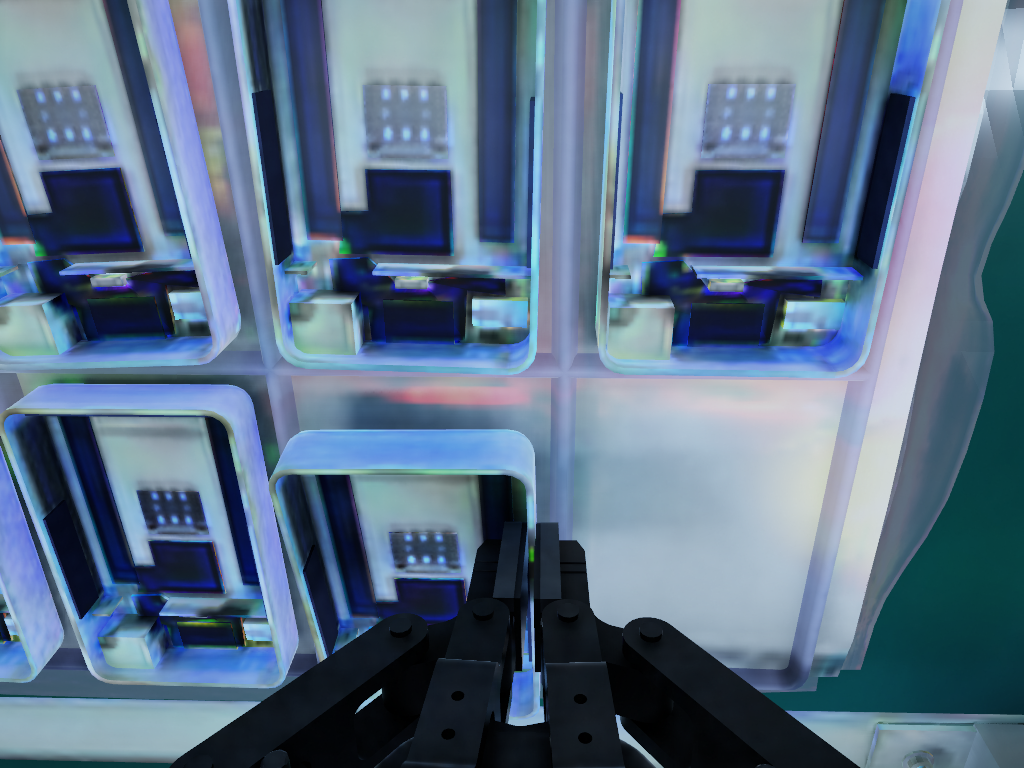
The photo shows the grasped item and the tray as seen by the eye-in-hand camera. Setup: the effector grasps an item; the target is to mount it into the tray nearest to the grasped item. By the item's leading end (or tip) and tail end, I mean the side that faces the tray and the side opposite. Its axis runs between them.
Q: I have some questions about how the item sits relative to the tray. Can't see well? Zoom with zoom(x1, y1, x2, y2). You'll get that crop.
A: zoom(130, 238, 660, 768)
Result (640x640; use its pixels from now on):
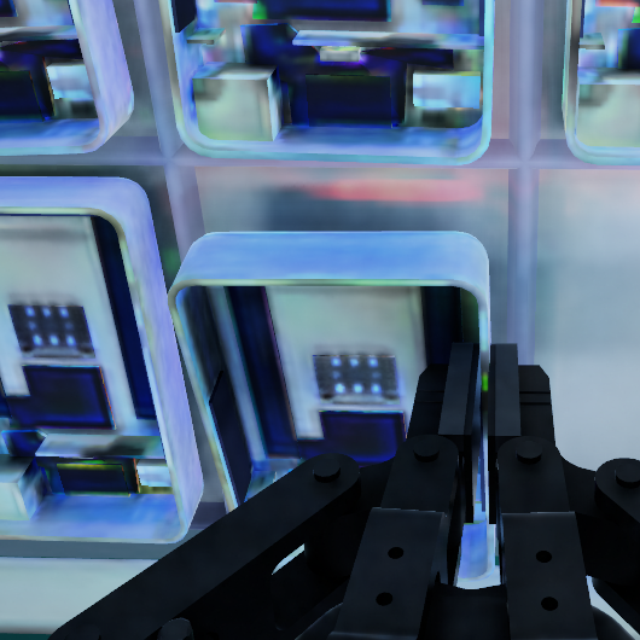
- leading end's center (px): (360, 391)
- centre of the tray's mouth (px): (361, 368)
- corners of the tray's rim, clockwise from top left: (175, 165), (519, 168), (512, 534), (237, 526)
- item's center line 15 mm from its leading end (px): (351, 438)
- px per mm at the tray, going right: 3.8
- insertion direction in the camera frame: [0.05, -0.44, 0.90]
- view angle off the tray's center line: 39 degrees
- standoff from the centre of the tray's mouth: 9 mm
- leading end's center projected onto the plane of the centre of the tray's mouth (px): (365, 370)

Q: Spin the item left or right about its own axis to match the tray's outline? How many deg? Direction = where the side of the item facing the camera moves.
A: right, 1 degree

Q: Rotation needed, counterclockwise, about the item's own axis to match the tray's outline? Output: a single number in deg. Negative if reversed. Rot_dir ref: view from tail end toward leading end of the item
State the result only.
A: -1

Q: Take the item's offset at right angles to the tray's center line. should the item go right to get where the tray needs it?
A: no

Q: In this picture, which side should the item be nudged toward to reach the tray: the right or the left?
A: It should be nudged toward the left.

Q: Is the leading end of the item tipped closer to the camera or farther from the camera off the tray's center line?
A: closer
